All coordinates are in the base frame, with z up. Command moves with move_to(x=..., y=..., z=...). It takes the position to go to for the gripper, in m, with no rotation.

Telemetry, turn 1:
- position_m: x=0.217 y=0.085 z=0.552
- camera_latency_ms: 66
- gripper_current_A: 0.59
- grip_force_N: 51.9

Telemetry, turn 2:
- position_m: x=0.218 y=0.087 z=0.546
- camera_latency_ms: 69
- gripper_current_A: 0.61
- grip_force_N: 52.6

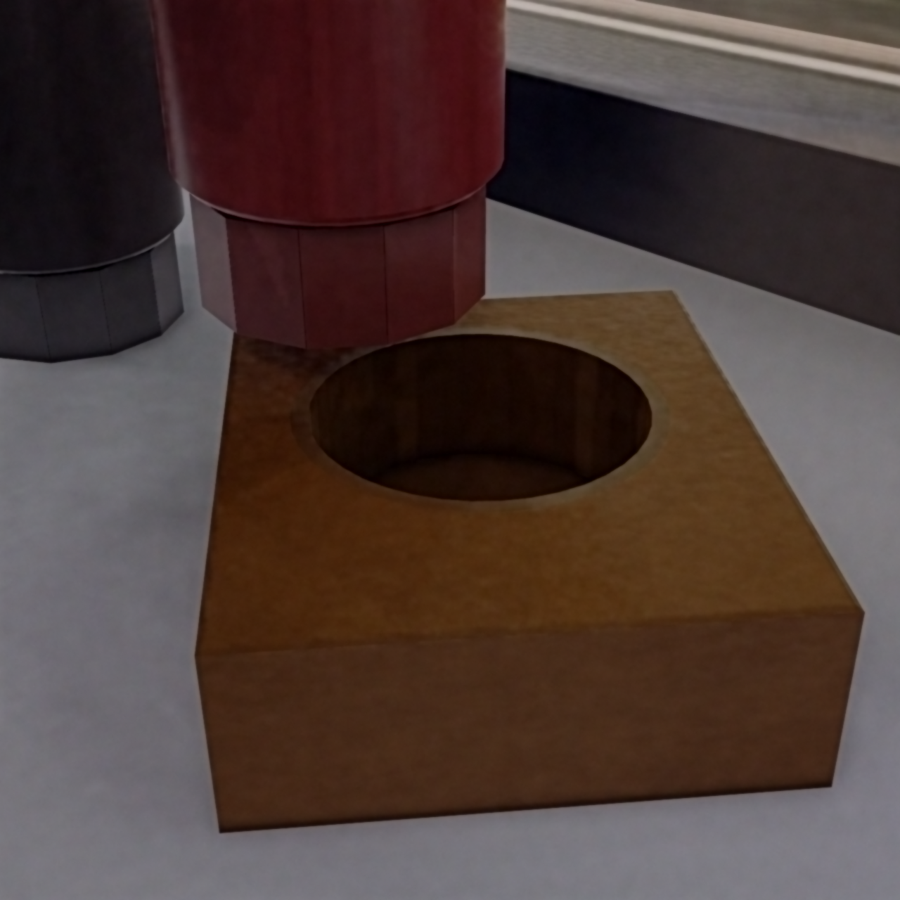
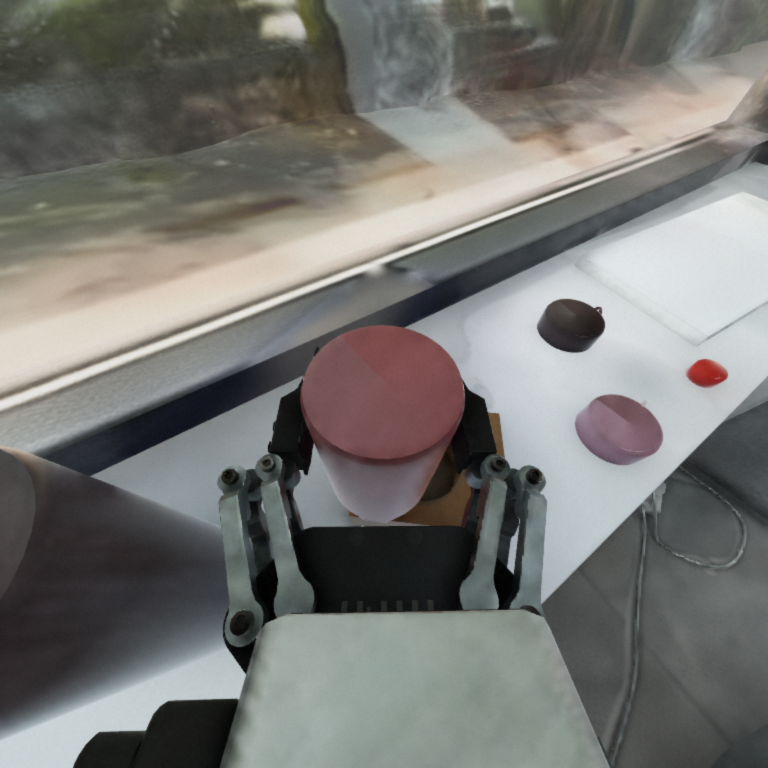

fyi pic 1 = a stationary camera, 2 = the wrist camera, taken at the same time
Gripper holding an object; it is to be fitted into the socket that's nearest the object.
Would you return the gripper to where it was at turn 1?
move_to(x=0.217, y=0.085, z=0.552)

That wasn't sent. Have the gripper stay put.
move_to(x=0.218, y=0.087, z=0.546)
